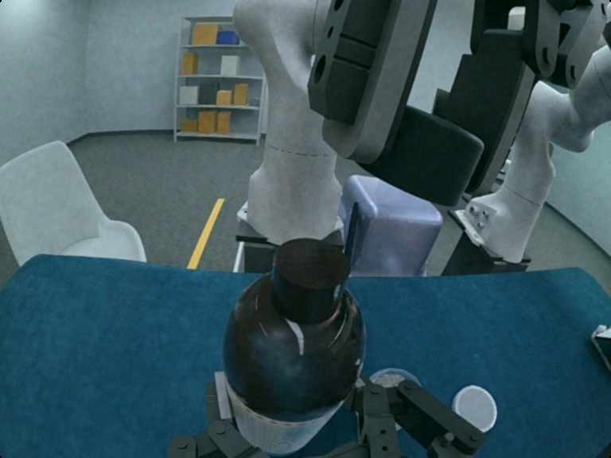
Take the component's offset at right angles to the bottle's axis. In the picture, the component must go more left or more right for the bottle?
More left
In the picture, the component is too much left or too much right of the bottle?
Too much right
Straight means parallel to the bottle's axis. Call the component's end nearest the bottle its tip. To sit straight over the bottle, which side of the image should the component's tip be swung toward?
Right
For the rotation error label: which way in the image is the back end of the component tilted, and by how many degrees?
Right, 6°
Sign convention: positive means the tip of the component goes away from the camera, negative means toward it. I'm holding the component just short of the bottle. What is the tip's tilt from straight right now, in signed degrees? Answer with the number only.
-3
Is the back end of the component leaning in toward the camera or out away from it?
away
